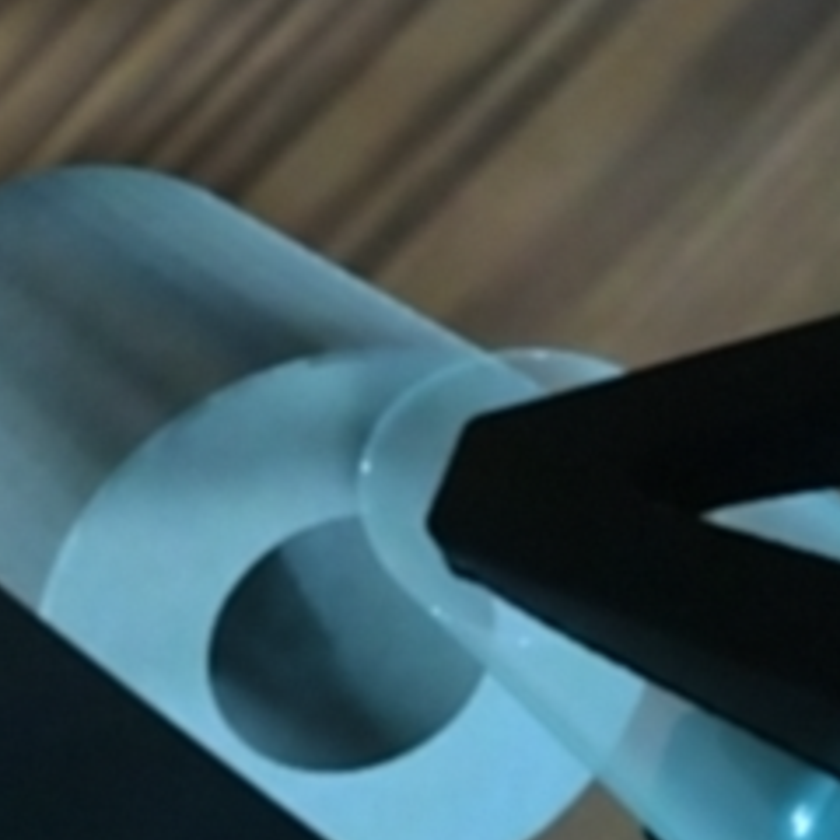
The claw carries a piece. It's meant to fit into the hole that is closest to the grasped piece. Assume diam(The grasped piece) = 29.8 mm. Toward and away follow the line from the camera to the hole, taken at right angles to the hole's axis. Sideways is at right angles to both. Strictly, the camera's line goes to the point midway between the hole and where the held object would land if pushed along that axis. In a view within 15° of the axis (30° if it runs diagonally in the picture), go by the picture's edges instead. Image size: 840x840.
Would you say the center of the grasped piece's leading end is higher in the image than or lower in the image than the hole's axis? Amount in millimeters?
higher, 23 mm
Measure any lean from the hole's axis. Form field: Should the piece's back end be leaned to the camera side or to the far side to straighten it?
The back end should be leaned 12° to the far side.
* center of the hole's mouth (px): (350, 646)
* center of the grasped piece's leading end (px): (536, 497)
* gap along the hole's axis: 9 mm
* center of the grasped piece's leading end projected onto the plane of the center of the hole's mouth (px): (448, 439)
